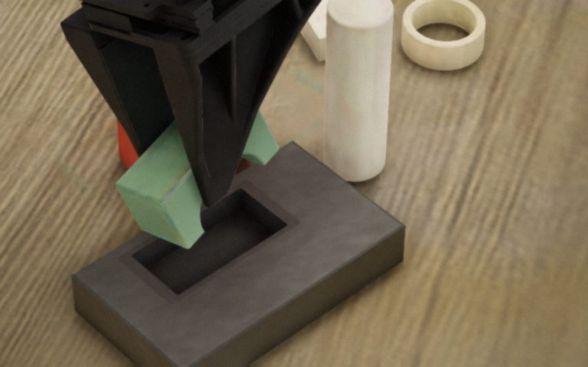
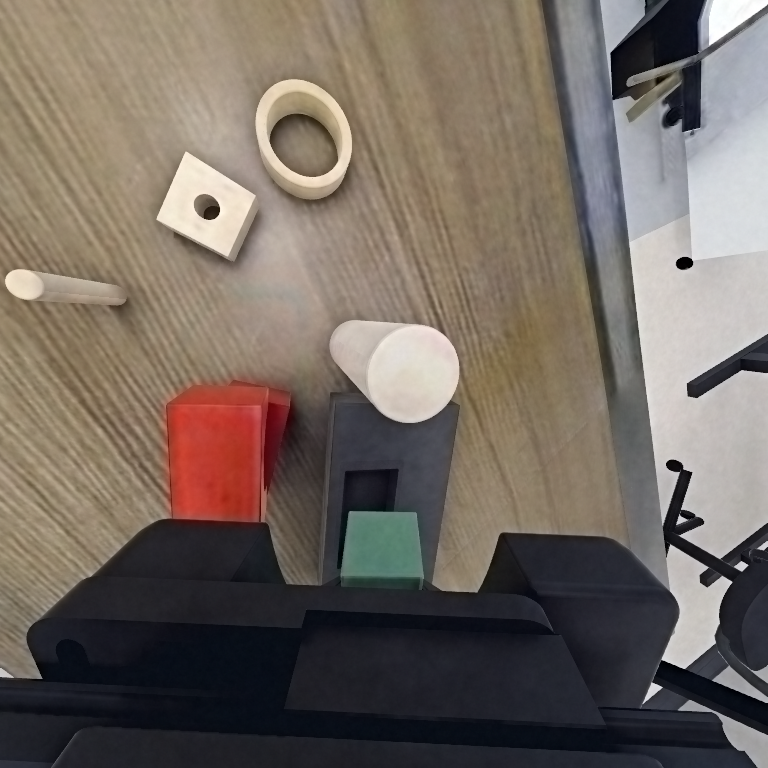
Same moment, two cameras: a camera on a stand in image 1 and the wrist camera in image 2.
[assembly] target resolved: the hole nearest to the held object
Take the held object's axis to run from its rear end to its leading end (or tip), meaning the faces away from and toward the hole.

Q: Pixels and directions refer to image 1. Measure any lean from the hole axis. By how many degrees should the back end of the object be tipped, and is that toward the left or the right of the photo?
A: 21.3°, toward the right.
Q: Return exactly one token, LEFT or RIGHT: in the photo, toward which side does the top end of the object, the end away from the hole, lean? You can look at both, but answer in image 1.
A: LEFT
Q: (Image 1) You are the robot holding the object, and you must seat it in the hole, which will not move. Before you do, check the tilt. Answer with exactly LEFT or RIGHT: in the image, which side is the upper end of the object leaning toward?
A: LEFT
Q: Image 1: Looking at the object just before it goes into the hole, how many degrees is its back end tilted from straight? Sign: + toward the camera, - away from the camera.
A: -1.5°
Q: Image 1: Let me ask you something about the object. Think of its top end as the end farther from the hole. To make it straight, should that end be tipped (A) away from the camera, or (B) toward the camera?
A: B
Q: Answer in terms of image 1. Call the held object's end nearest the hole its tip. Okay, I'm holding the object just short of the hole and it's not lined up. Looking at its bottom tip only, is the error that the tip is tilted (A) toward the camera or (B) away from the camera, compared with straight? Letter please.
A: A
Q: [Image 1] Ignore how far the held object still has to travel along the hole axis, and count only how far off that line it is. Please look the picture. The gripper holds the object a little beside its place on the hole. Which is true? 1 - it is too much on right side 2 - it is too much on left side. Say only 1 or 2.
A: 1
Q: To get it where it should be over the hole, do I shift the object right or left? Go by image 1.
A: left
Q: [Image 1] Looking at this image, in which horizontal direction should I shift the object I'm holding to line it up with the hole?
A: To the left.
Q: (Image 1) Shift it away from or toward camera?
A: Toward
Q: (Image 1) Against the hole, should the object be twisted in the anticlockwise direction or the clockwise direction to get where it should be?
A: clockwise
